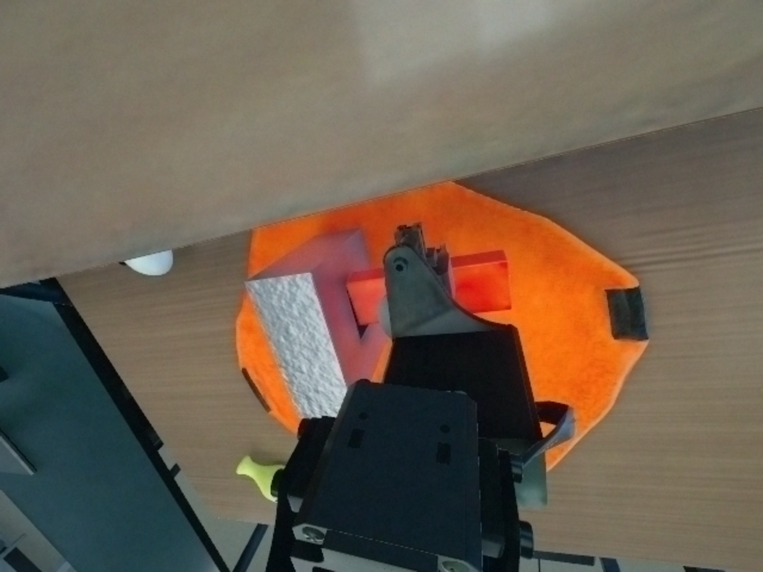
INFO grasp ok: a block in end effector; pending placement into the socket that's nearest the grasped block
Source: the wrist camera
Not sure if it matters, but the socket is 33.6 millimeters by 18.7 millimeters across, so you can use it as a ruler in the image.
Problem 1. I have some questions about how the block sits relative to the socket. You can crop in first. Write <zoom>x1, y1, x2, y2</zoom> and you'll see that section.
<zoom>310, 180, 560, 430</zoom>
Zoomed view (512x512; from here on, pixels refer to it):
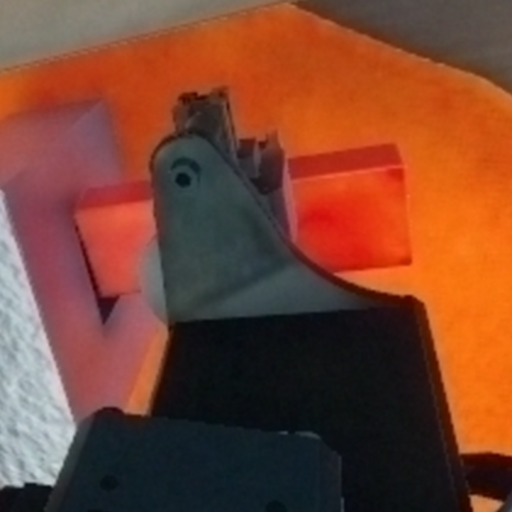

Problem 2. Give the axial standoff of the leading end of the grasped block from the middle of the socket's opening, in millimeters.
0.7 mm

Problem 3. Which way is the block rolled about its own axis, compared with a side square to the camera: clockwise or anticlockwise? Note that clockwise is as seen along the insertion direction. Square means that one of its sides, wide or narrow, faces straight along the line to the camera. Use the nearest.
anticlockwise

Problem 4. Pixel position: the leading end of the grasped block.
(92, 243)

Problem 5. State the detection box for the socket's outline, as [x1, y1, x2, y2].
[74, 198, 120, 327]

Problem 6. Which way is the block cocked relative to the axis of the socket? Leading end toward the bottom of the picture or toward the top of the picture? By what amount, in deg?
down, 1°

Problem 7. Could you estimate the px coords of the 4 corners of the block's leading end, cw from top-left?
(84, 187), (111, 271), (99, 298), (70, 211)

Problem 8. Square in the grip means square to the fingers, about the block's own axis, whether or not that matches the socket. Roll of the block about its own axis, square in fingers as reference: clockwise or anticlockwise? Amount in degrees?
0°

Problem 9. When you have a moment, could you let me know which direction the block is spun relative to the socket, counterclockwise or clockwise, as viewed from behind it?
Counterclockwise

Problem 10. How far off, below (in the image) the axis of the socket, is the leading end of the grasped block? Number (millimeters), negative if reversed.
-5.8

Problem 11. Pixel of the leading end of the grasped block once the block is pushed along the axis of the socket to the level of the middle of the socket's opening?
(89, 243)

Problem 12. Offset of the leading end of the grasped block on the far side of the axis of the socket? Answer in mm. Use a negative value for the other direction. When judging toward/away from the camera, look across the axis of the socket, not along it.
-5.7

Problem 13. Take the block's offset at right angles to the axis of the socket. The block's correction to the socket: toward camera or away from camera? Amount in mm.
Away from camera, 5.7 mm.

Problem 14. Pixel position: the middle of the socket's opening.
(98, 262)

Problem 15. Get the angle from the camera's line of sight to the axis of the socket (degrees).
68°

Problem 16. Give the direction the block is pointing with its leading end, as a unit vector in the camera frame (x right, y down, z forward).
[-0.95, 0.13, 0.27]

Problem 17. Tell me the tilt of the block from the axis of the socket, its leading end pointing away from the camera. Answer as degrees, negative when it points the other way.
-1
